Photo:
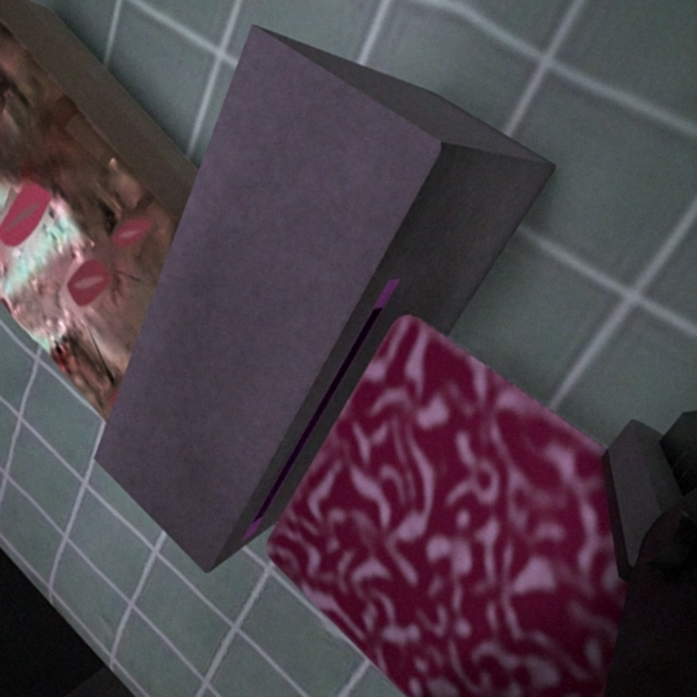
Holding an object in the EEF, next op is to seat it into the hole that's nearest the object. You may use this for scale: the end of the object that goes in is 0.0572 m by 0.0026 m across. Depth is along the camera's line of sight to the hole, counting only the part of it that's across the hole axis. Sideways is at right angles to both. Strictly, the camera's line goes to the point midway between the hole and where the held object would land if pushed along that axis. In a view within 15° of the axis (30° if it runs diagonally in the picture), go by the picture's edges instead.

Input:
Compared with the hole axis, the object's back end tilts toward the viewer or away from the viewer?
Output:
Toward

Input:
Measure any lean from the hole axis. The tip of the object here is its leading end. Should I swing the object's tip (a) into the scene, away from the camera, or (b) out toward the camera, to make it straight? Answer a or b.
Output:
b

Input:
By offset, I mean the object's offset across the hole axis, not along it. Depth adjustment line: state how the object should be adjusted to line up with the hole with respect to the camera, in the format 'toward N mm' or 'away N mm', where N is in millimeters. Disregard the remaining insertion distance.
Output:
away 8.7 mm

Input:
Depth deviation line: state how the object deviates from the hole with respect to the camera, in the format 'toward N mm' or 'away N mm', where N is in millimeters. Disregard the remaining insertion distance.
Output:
toward 8.7 mm

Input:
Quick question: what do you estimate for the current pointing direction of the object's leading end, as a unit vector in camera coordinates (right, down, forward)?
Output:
[-0.73, -0.56, 0.39]

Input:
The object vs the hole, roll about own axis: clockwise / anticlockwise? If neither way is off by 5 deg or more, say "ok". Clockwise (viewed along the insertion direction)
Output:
Clockwise

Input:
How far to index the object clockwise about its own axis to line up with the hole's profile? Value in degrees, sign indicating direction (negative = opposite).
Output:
-7.8

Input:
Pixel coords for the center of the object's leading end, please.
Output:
[329, 437]

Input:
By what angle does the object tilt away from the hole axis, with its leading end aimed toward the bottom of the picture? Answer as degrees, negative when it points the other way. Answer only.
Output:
0.0

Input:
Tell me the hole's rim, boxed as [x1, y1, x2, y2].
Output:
[251, 305, 384, 524]

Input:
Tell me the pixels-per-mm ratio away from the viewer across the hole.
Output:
1.3

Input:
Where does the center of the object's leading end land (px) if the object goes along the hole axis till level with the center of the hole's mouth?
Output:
[303, 415]

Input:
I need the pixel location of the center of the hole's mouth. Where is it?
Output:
[311, 424]

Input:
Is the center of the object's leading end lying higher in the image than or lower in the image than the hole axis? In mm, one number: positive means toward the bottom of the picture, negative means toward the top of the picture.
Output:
-0.4
